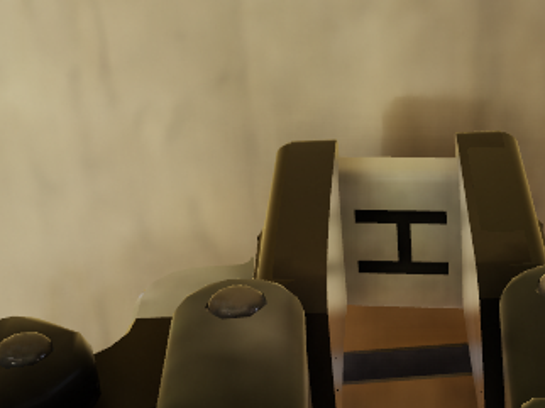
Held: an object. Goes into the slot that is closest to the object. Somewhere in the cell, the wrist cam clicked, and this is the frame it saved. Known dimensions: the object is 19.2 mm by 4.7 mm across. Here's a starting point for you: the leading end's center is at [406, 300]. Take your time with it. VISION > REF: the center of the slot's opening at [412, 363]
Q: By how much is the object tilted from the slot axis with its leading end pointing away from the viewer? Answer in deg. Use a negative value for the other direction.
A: 1
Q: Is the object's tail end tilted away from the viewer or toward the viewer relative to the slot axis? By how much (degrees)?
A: Toward, 1°
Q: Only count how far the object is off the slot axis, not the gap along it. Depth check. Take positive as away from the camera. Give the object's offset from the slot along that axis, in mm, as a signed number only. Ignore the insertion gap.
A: +0.9
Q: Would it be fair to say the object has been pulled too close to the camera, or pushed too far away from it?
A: pushed
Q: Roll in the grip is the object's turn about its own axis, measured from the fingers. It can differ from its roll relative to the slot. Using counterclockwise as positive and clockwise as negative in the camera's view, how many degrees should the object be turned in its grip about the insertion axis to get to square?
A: +8°
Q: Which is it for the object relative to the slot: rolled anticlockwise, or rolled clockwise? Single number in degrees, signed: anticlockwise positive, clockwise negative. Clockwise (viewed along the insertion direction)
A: -11
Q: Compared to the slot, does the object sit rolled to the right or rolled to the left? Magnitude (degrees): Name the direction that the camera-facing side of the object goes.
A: Left, 11°
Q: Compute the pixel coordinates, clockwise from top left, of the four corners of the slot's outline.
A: [331, 355], [488, 344], [495, 370], [333, 382]
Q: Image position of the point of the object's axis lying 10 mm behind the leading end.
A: [402, 231]
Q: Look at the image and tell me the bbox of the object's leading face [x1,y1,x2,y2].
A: [328, 288, 482, 312]
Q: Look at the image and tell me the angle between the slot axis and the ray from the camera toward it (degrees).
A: 56°
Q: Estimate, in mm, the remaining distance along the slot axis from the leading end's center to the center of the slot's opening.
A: 8.7 mm
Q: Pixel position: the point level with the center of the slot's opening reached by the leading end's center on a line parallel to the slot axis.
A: [408, 359]
